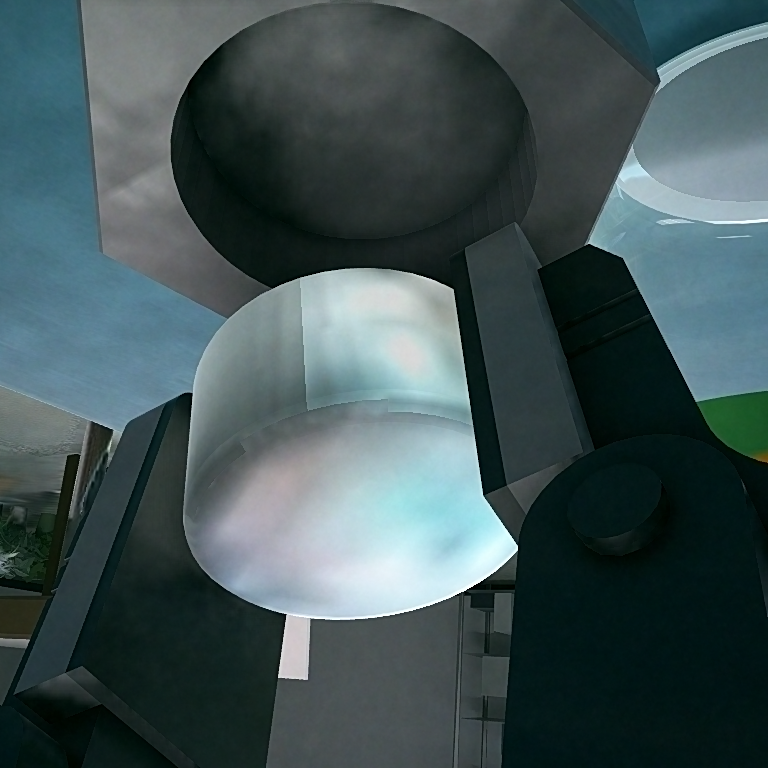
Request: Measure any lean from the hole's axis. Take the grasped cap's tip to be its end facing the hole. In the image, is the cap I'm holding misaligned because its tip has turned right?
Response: No
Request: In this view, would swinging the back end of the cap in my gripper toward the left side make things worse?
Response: No
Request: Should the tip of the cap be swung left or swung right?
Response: It should be swung right.
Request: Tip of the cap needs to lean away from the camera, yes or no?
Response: No
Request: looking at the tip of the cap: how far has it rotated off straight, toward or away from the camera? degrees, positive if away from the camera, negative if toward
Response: +5°
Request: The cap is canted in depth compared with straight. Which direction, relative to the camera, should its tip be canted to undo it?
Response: Toward the camera
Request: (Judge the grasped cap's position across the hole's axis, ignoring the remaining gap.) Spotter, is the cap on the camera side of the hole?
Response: No
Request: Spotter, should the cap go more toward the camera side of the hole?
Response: Yes
